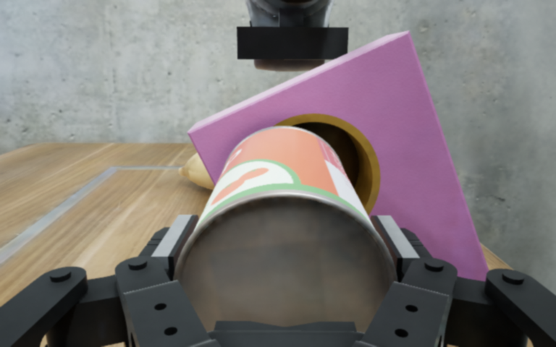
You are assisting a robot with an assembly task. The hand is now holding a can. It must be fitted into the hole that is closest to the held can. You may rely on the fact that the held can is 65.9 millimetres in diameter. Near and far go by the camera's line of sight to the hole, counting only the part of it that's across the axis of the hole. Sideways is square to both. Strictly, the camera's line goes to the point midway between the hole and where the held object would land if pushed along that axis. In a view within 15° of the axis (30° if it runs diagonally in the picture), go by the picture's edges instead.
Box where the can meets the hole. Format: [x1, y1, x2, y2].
[160, 50, 450, 340]
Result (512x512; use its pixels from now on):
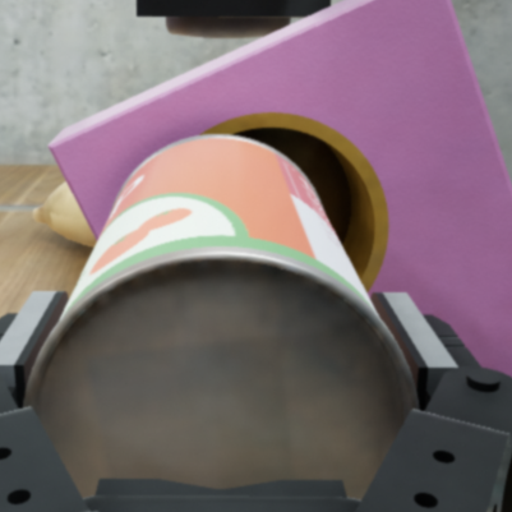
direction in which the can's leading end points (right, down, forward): [0.01, -0.29, 0.96]
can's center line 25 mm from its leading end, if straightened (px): (224, 270)
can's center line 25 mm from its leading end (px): (217, 272)
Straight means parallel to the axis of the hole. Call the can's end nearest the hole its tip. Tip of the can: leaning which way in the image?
Right
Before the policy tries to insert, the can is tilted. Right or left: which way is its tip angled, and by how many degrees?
Right, 4 degrees
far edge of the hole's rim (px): (302, 328)
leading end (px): (217, 242)
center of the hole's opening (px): (267, 235)
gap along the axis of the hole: 5.2 mm
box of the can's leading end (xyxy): [107, 133, 327, 342]
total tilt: 4°
